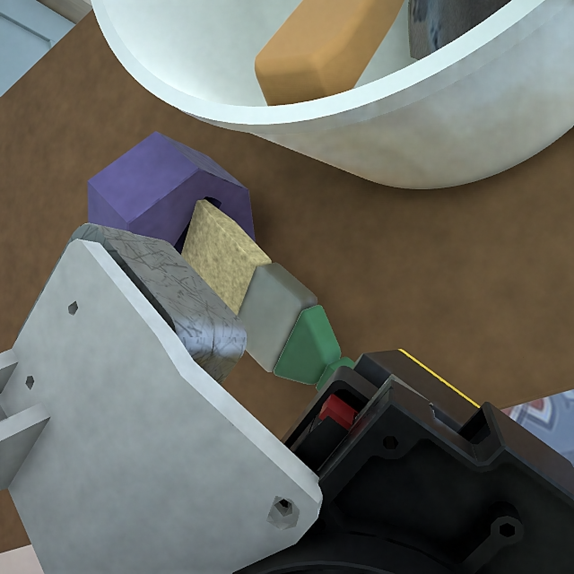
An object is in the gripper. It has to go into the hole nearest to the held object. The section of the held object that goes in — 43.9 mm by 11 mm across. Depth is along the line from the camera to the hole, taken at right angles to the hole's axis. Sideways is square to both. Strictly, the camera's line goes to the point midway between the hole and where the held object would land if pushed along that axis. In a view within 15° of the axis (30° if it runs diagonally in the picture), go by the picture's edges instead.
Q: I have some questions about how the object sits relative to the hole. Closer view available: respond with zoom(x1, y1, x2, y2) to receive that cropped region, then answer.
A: zoom(70, 170, 320, 420)
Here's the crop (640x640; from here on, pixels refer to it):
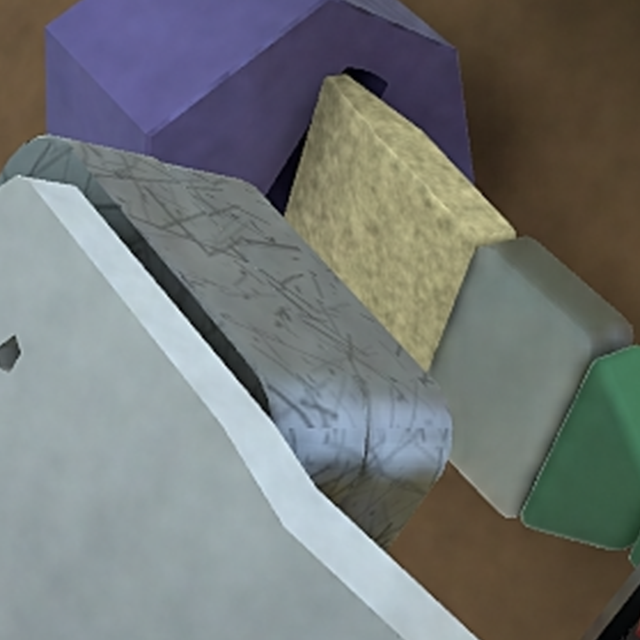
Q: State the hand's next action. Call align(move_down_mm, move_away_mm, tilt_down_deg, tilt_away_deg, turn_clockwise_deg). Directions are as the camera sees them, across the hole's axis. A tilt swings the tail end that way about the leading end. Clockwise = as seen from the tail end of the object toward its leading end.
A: align(0.0, 0.6, 1, 0, 20)
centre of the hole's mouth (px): [305, 175]
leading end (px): [305, 175]
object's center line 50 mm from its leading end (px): [479, 340]
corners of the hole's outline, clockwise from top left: [347, 63], [391, 80], [267, 277], [218, 270]
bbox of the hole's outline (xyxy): [218, 63, 391, 277]
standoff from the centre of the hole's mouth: 0.5 mm
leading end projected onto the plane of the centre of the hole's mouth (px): [303, 174]
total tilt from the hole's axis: 0.9°
